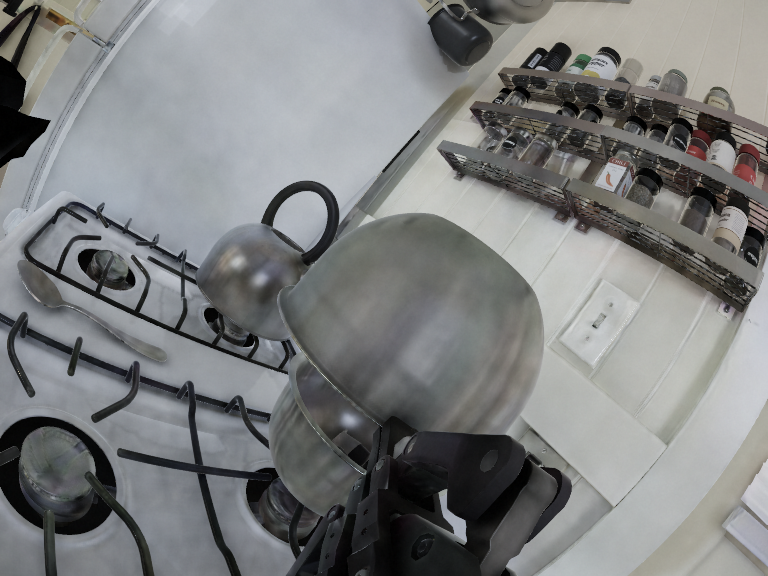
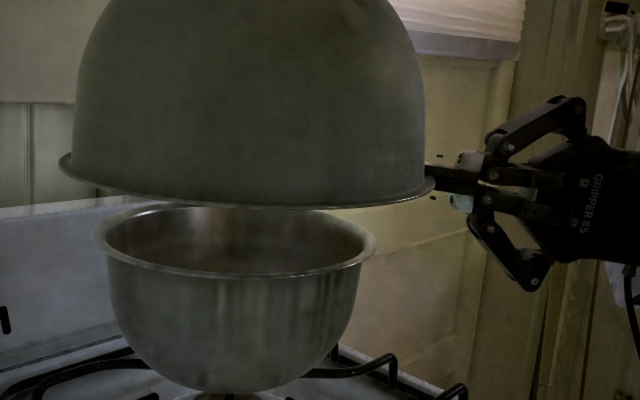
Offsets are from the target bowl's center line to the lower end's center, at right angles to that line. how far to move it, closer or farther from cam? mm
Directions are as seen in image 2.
farther, 19.2 mm
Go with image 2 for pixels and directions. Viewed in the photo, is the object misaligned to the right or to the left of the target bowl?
Right
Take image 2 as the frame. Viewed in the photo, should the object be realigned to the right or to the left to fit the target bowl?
Left
